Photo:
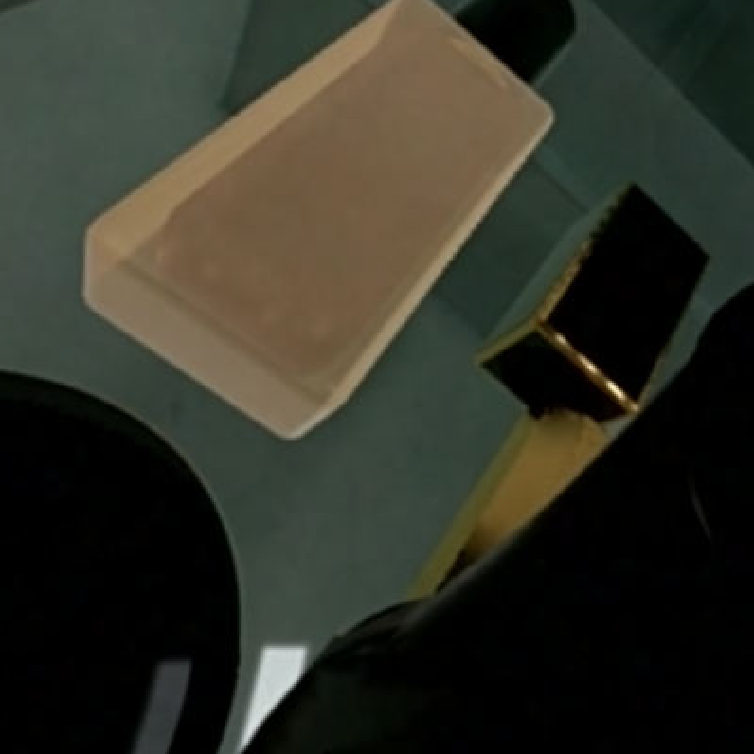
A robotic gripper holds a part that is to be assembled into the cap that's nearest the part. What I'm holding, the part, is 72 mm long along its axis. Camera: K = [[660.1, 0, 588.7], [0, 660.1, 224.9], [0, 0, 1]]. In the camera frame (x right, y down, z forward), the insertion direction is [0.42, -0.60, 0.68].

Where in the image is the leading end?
[571, 440]
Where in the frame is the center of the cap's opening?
[550, 387]
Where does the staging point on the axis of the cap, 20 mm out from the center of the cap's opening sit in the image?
[484, 496]
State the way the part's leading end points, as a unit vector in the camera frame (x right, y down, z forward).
[0.43, -0.57, 0.70]
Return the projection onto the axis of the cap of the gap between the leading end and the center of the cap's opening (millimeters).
4 mm
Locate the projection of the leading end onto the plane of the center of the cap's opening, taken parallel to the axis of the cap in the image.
[583, 418]
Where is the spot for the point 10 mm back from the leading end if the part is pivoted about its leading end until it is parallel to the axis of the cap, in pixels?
[541, 495]
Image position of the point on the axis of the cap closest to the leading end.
[537, 408]
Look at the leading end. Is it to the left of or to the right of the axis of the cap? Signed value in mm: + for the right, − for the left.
7
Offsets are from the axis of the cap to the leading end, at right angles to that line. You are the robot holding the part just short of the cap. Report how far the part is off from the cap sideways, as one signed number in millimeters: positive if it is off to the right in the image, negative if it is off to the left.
+7 mm
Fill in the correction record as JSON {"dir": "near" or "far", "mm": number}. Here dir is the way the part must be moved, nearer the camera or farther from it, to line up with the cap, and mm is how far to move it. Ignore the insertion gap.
{"dir": "near", "mm": 3}
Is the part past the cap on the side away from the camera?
Yes
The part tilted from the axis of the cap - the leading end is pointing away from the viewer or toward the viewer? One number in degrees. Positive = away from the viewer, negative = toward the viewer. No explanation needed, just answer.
1.6
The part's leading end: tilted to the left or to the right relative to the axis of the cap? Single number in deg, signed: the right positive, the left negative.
0.9
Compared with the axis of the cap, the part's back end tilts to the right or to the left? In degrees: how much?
left, 0.9°
